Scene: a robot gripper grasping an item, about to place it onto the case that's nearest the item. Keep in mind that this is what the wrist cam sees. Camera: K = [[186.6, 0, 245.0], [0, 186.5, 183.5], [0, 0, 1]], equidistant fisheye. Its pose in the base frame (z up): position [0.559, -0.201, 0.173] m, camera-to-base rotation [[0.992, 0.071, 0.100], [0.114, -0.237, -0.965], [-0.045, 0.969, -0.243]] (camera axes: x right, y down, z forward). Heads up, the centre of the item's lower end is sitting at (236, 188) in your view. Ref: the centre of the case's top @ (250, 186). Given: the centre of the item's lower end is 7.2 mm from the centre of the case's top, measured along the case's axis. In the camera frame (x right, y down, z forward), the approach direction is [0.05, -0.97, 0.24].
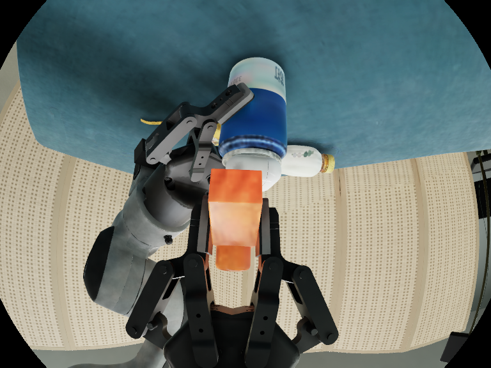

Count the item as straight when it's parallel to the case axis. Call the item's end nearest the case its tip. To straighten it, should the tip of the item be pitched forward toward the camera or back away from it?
The tip should be pitched forward toward the camera.
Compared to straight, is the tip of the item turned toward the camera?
No
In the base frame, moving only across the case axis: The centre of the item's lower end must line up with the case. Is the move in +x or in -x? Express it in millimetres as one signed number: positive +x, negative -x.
14
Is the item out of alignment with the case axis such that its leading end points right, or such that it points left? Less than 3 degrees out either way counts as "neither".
neither
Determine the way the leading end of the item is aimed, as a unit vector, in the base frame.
[-0.01, -0.15, -0.99]
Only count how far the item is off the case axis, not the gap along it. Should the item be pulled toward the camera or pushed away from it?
pushed
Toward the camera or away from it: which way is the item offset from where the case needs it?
Toward
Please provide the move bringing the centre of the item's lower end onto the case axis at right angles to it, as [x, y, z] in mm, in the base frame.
[13.8, -22.8, 0.0]
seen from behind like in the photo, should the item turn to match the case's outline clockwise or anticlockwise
clockwise
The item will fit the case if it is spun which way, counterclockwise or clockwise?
clockwise
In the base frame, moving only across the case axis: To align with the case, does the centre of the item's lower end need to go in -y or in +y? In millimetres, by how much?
Can't tell exactly from this view: probably between 31 mm -y and 17 mm -y. I'd look again from closer, or from another side.
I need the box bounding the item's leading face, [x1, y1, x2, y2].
[211, 168, 262, 201]
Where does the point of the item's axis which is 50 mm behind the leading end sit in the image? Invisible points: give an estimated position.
(233, 258)
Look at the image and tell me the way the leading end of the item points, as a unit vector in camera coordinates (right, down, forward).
[0.02, -0.92, 0.38]
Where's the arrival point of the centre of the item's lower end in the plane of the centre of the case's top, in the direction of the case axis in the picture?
(236, 178)
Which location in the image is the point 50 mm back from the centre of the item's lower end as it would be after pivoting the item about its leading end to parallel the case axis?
(232, 257)
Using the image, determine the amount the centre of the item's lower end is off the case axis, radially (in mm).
27 mm
